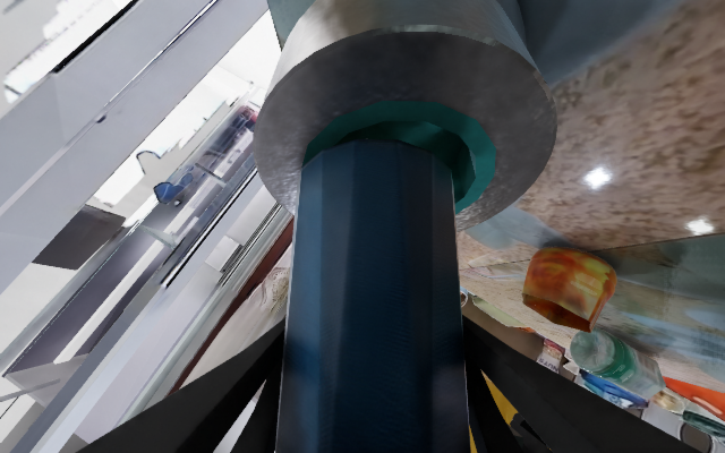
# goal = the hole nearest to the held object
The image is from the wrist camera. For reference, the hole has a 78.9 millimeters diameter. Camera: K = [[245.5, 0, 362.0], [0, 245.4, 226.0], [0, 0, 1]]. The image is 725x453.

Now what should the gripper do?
Tilt the held object's tail end 4° to the near side, pivoting on its leading end. Shift the held object 11 mm right. Then slide it straight in.
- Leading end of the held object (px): [374, 193]
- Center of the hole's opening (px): [394, 186]
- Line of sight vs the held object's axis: 57°
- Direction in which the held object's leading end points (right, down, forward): [0.03, -0.90, 0.43]
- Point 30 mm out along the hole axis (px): [396, 236]
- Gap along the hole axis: 4 mm
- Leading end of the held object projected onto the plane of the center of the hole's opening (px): [374, 187]
